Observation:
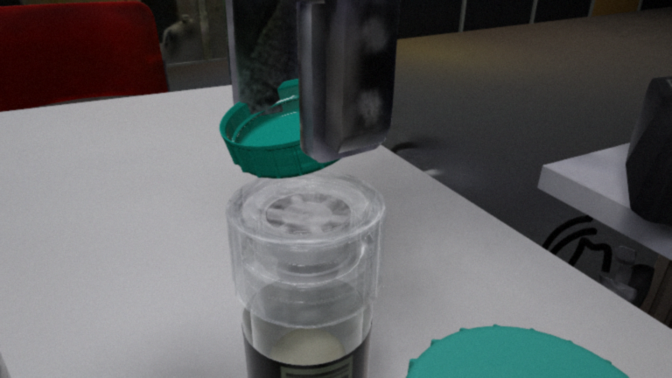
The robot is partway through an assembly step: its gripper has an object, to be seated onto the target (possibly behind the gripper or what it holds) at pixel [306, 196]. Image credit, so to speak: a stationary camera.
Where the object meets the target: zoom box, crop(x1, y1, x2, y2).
crop(160, 90, 380, 310)
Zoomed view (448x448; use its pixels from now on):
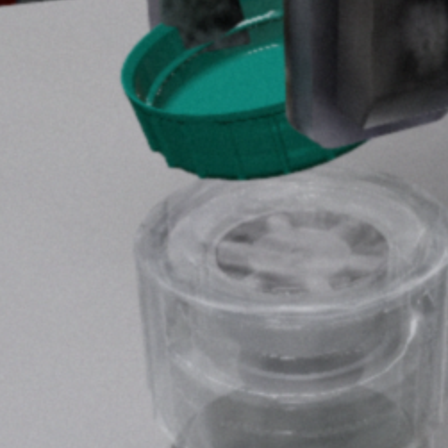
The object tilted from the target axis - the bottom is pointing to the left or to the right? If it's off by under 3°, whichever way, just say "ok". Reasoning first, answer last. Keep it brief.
Bottom at [284, 108]
10 mm back along its center line: [266, 47]
If it were straight, that would be at [282, 41]
The difference has a component of 16.0 px to the left
At about 7.16 px/mm, that's 16.0 / 7.16 = 2.2 mm
Its top leans asin(2.2 / 10) = 13° that way, so its bottom points to the right
Answer: Right
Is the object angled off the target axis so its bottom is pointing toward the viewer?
No
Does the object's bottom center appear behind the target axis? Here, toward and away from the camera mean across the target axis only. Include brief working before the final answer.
Bottom at [284, 108], target at [299, 216]
Gap along the axis ≈ 13.0 mm
Pushed straight on, it lands at [285, 187]
Its miss has a component of 28.8 px away from the viewer
Scale that way ≈ 3.13 px/mm
Offset = 28.8 / 3.13 = 9.2 mm
Answer: Yes
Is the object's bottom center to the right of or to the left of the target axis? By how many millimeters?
Left, 1.9 mm
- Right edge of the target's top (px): [429, 213]
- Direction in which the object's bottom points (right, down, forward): [0.20, 0.79, 0.58]
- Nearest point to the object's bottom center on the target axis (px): [297, 133]
